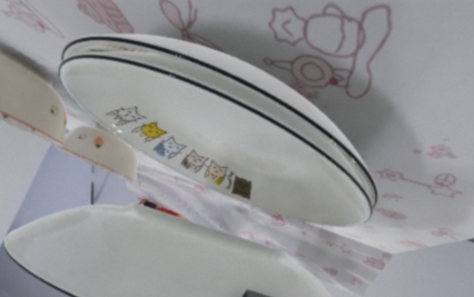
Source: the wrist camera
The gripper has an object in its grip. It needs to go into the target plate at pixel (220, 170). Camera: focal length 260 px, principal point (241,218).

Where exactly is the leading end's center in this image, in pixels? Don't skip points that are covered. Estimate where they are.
(211,227)
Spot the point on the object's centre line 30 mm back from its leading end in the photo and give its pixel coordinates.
(197,269)
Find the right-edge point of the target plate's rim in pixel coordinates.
(340,224)
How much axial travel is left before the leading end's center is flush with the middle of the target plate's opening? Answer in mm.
40.2 mm
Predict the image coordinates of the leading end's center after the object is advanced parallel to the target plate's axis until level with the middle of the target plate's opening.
(234,175)
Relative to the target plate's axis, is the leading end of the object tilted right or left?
Left
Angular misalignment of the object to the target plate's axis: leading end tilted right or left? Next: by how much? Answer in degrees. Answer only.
Left, 5 deg
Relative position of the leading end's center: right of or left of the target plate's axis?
Right
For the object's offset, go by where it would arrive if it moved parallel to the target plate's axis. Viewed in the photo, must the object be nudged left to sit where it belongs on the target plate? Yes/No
Yes
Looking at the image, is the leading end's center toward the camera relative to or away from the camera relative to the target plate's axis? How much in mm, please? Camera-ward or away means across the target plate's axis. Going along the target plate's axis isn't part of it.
Can't tell exactly from this view: probably between 8.0 mm toward and 8.0 mm away. I'd look again from closer, or from another side.
